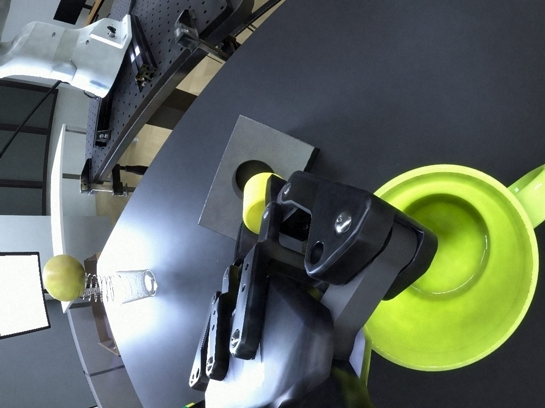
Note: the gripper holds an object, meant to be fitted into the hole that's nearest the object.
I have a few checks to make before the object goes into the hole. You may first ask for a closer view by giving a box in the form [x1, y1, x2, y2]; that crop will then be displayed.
[220, 130, 330, 240]
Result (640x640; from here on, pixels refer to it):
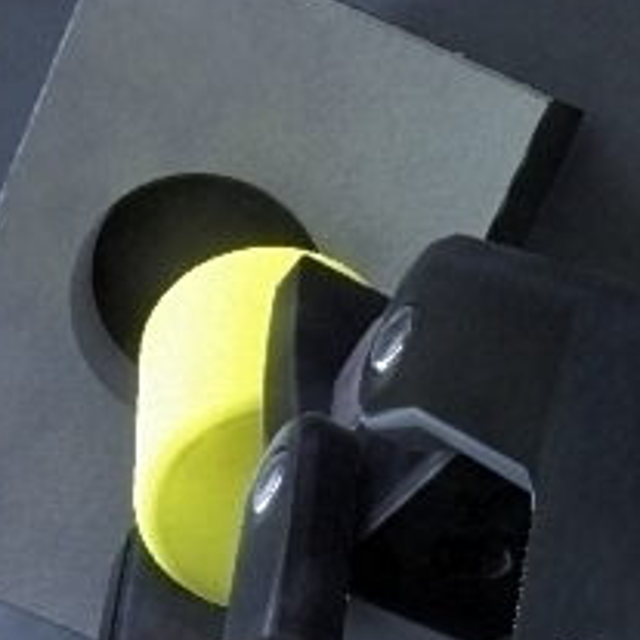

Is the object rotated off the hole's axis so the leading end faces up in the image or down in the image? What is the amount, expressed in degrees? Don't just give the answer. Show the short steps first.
Leading end at (269, 360)
10 mm back along its center line: (273, 407)
If it were straight, that would be at (266, 382)
The difference has a component of 26.5 px down in the image
At about 8.53 px/mm, that's 26.5 / 8.53 = 3.1 mm
Its rear end leans asin(3.1 / 10) = 18° that way, so its leading end points up in the image
=> Up, 18 degrees

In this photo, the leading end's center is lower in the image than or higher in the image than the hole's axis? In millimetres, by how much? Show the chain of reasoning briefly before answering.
Leading end at (269, 360), hole at (198, 303)
Gap along the axis ≈ 8.0 mm
Pushed straight in, it lands at (272, 345)
Its miss has a component of 41.9 px down in the image
Scale that way ≈ 7.87 px/mm
Offset = 41.9 / 7.87 = 5.3 mm
=> Lower, 5.3 mm

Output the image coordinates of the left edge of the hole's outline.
(69, 303)

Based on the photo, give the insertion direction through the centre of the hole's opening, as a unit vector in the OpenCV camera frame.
[0.02, -0.29, 0.96]

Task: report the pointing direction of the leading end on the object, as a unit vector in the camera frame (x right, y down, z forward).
[-0.06, -0.57, 0.82]

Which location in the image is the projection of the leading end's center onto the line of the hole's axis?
(192, 316)

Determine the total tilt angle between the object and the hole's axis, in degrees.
19 degrees
